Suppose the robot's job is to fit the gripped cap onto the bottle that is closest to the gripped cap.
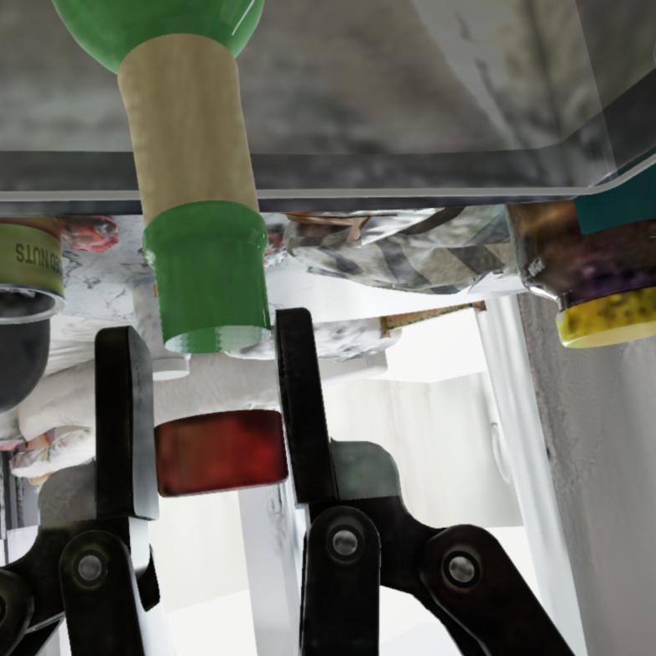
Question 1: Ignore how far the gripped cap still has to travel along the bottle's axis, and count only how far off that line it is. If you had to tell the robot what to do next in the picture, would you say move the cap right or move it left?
I'd say move it right.

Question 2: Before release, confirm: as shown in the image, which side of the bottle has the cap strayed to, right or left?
Left

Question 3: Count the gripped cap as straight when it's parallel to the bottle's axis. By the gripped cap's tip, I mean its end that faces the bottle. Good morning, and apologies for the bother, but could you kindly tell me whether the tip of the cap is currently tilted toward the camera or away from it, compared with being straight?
Away

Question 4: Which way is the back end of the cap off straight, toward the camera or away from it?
Toward the camera, by 2°.

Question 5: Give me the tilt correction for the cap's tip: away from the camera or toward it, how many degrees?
Toward the camera, 2°
